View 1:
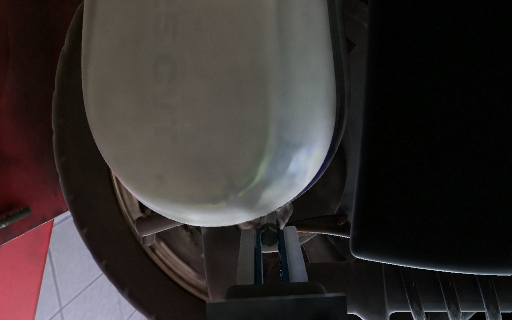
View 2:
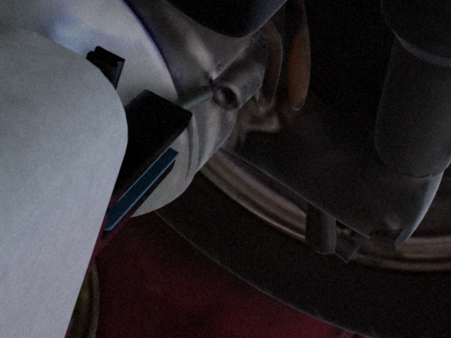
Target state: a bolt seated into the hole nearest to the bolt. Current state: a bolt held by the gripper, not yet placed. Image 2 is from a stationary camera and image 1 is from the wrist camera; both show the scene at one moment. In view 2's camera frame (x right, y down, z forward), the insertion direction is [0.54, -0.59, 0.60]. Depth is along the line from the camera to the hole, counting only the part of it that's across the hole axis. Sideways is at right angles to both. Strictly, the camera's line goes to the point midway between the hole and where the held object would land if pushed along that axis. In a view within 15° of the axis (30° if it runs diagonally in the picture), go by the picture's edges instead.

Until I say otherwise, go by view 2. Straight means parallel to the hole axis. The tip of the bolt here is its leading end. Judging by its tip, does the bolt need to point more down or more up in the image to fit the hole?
up

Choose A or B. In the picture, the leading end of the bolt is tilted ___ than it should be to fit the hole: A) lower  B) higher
A

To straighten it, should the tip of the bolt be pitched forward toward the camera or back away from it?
The tip should be pitched forward toward the camera.

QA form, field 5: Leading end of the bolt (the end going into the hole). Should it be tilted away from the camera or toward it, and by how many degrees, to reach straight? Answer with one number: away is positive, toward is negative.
-10°
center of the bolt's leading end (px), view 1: [270, 214]
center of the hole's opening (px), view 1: [271, 222]
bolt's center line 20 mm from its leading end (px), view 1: [270, 225]
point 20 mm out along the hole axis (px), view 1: [262, 237]
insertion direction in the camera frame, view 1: [0.28, -0.26, 0.92]
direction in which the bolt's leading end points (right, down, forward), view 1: [0.05, -0.15, 0.99]
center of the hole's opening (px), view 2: [225, 96]
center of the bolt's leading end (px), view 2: [207, 91]
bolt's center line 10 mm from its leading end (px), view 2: [192, 99]
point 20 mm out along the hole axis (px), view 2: [196, 125]
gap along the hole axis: 3.1 mm
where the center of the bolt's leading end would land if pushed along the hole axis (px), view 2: [212, 87]
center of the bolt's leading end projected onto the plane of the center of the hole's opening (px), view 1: [272, 212]
